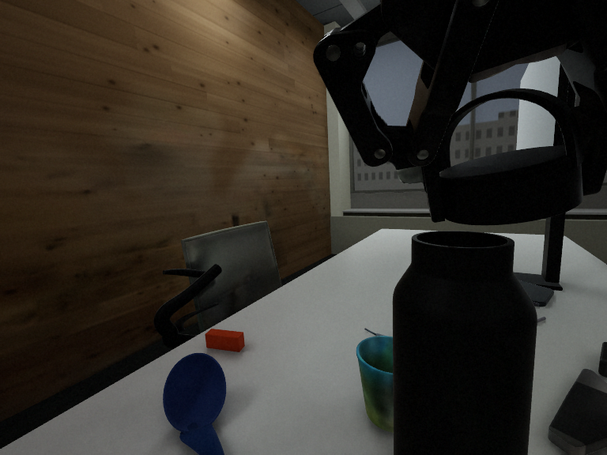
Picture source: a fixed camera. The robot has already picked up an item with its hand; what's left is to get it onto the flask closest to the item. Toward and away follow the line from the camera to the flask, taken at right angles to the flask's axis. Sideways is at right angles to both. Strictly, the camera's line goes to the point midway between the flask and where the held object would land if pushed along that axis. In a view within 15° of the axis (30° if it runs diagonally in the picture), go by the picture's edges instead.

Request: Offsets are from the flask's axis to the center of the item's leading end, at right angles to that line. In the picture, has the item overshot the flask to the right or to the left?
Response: It has overshot to the right.
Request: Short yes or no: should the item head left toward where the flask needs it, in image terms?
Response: Yes
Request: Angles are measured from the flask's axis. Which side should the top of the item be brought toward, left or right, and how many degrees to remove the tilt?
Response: Right, 8.7°
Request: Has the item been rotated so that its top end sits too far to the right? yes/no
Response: no
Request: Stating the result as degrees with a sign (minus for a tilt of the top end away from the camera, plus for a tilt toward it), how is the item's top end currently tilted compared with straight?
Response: +11.5°
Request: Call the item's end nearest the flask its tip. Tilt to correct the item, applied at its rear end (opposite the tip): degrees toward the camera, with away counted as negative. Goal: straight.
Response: -11.5°
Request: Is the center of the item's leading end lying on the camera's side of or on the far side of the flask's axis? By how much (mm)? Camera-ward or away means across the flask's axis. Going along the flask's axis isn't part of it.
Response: Can't tell exactly from this view: probably between 3.0 mm to the camera's side and 9.0 mm to the far side. I'd look again from closer, or from another side.
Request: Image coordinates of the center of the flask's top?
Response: (459, 238)
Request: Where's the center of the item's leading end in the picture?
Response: (504, 205)
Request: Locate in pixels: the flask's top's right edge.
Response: (515, 241)
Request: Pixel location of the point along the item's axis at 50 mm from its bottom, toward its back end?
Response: (492, 109)
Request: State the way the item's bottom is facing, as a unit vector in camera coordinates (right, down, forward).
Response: [0.28, 0.93, 0.23]
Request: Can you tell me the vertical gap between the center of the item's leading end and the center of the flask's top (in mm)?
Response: 19.0 mm
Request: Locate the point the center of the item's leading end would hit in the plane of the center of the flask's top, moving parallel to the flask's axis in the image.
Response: (502, 240)
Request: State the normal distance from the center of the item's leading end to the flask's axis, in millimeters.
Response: 20.5 mm
